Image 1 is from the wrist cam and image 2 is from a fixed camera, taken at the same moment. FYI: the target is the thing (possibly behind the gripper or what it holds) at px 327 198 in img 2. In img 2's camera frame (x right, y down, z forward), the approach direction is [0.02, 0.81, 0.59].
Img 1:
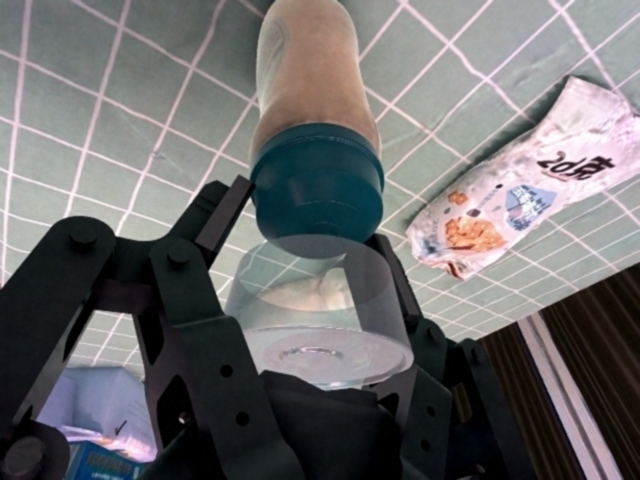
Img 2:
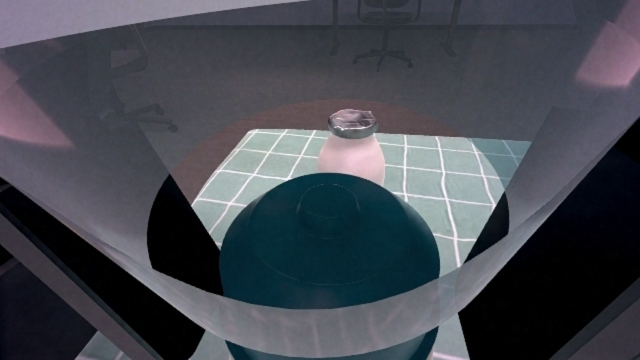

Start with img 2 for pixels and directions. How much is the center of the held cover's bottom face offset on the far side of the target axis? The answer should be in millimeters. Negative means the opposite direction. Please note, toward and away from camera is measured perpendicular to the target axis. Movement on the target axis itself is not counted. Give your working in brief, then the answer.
Img 2: leading end at (322, 175), target at (327, 198)
Img 1: leading end at (314, 279), target at (322, 243)
Let g be the gap along the axis, d the offset away from img 2's camera, and s the offset to the right in img 2
s ≈ -0.8 mm
In img 2 it looks 3.4 mm out along the axis: 0.77 g + 0.64 d + 0.01 s = 3.4
In img 1 it looks 10.9 mm out along the axis: 0.79 g - 0.56 d + 0.27 s = 10.9
Solving: g = 9.6 mm, d = -6.3 mm
=> -6.3
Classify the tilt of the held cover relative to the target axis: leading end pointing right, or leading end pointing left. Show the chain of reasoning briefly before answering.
Leading end at (322, 175)
20 mm back along its center line: (306, 23)
If it were straight, that would be at (318, 19)
The difference has a component of 10.9 px left
At about 9.74 px/mm, that's 10.9 / 9.74 = 1.1 mm
Its rear end leans asin(1.1 / 20) = 3° that way, so its leading end points right
=> right
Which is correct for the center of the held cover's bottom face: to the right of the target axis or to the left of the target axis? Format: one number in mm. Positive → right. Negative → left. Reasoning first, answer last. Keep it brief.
Leading end at (322, 175), target at (327, 198)
Gap along the axis ≈ 9.7 mm
Pushed straight on, it lands at (323, 223)
Its miss has a component of 4.9 px left
Scale that way ≈ 5.82 px/mm
Offset = 4.9 / 5.82 = 0.8 mm
=> -0.8
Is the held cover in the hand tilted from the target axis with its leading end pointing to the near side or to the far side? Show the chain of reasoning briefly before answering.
Leading end at (322, 175)
20 mm back along its center line: (306, 23)
If it were straight, that would be at (318, 19)
The difference has a component of 2.8 px to the near side
At about 1.53 px/mm, that's 2.8 / 1.53 = 1.8 mm
Its rear end leans asin(1.8 / 20) = 5° that way, so its leading end points to the far side
=> far side
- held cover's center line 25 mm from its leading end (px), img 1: (311, 359)
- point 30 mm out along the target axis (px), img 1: (330, 331)
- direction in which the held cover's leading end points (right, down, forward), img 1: [0.02, -0.82, 0.58]
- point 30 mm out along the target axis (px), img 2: (325, 8)
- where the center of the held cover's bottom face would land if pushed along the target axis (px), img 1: (312, 254)
